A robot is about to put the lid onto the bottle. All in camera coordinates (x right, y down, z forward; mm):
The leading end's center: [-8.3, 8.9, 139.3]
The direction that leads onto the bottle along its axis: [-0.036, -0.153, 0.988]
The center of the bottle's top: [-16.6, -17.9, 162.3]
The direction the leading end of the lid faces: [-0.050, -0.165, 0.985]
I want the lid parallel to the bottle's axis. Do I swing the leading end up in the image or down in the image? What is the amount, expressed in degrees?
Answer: Down, 1°
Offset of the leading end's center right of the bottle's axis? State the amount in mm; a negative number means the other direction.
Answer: 7.3
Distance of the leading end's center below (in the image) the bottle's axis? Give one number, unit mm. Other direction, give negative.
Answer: 23.0
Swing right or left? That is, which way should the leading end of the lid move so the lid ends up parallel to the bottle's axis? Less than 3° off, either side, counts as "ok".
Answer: ok
